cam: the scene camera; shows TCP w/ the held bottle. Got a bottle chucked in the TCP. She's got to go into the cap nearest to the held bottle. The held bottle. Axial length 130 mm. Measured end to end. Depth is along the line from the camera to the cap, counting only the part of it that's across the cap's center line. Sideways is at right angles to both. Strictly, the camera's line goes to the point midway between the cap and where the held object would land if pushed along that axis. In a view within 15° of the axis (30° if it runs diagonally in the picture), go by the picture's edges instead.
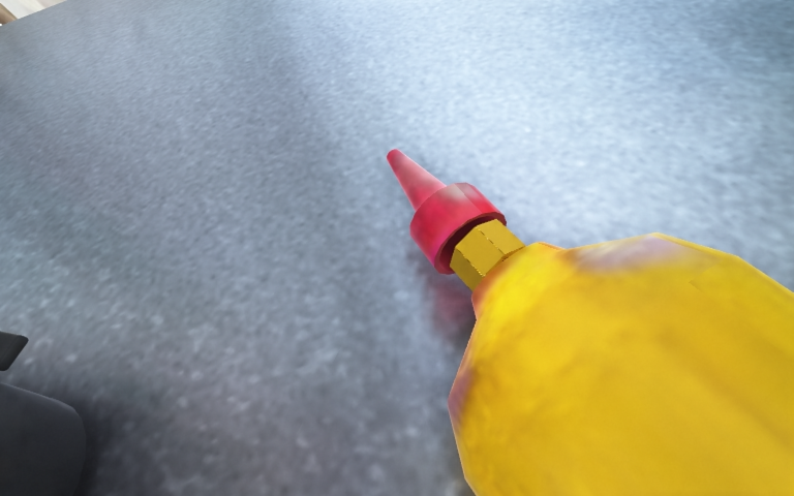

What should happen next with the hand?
Tilt the bottle's rear end 4° left, pivoting on its leading end. Shift the bottle 1 mm left and 2 mm away from the camera. Then push it straight in.
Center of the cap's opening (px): x=470, y=244
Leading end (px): x=477, y=246
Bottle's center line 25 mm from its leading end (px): x=562, y=331
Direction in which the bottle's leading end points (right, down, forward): [-0.52, -0.64, 0.57]
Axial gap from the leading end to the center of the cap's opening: 3 mm
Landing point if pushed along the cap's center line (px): x=470, y=238
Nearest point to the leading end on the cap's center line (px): x=477, y=252
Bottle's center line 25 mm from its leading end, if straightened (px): x=553, y=337
